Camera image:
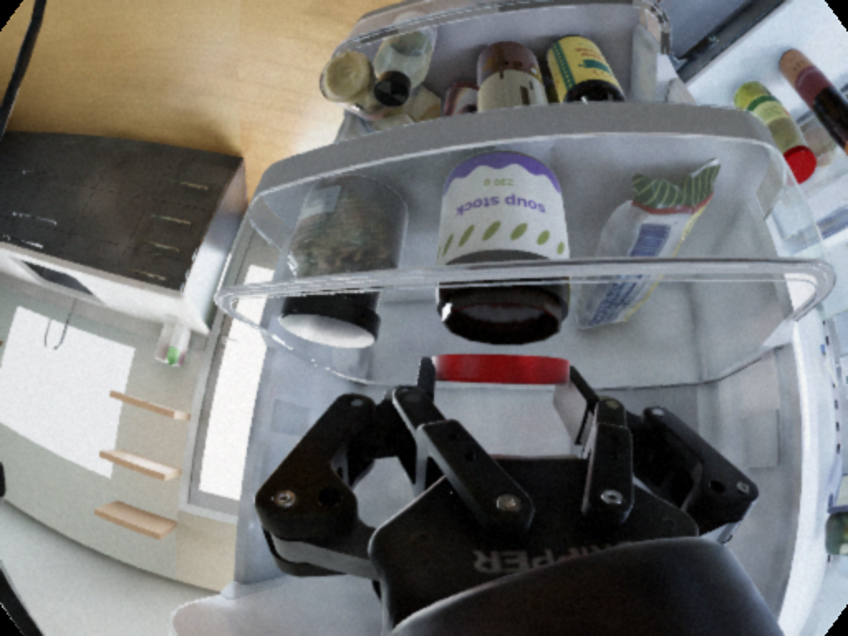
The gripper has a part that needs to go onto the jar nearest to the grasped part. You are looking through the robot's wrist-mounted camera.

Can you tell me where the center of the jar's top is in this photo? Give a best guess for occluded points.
x=502, y=327
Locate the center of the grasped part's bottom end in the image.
x=500, y=360
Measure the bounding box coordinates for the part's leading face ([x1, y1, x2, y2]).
[431, 353, 570, 364]
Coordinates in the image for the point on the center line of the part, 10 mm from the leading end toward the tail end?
x=499, y=381
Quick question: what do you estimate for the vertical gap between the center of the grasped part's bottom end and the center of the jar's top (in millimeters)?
15.8 mm
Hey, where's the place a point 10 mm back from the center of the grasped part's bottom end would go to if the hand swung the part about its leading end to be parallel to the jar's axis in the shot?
x=499, y=381
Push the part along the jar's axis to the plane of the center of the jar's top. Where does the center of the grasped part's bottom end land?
x=502, y=328
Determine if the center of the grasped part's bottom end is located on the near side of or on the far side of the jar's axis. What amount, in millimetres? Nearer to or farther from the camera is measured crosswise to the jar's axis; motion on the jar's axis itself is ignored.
Can't tell exactly from this view: probably between 6.0 mm to the near side and 4.0 mm to the far side. I'd look again from closer, or from another side.
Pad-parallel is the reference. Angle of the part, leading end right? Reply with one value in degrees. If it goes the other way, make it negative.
-1
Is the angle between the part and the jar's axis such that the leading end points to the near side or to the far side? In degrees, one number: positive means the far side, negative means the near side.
-11
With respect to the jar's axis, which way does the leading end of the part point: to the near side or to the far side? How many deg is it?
Near side, 11°
